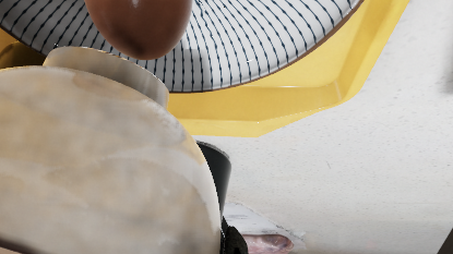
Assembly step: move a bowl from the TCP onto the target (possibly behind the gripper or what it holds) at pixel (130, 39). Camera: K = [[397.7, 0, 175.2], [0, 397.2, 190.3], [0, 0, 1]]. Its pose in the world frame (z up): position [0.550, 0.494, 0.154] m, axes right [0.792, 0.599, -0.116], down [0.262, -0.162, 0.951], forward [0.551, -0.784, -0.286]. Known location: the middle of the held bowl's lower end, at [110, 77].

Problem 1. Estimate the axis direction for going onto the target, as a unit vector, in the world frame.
[0.00, 0.00, -1.00]

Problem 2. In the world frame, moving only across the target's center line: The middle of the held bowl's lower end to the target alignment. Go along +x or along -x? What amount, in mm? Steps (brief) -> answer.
Move right ≈ 4.9 mm, along [0.92, 0.40, 0.00]
Move farther from the camera ≈ -4.7 mm, along [0.40, -0.92, 0.00]
x: 4.9 × 0.92 + -4.7 × 0.4 = 2.6 mm
So: +x, 2.6 mm

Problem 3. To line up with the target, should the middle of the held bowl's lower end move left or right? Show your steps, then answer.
Leading end at [110, 77], target at [130, 39]
Gap along the axis ≈ 15.1 mm
Pushed straight on, it lands at [116, 43]
Its miss has a component of 13.0 px left
Scale that way ≈ 2.65 px/mm
Offset = 13.0 / 2.65 = 4.9 mm
So: right

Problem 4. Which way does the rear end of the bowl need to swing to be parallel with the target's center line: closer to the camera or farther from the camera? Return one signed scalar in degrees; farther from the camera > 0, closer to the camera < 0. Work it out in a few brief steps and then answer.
If it were straight, the bowl would be seen about 59° from end-on
It's seen about 71° from end-on
Its rear end leans 71 - 59 = 12° farther from the camera, so its leading end points closer to the camera
So: -12

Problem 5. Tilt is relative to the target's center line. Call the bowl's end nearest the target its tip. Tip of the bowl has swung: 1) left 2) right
2

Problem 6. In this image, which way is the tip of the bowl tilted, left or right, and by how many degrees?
Right, 5 degrees

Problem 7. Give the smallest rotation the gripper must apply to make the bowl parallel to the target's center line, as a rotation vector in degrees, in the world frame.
[-12, 0, 0]

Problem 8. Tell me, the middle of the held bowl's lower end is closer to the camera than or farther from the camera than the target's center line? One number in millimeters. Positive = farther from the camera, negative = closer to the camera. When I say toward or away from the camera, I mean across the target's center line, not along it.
4.7
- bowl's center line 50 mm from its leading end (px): [74, 204]
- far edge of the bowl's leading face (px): [108, 95]
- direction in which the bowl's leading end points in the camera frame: [0.24, -0.96, 0.11]
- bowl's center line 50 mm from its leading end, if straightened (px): [86, 203]
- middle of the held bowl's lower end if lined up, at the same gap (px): [124, 73]
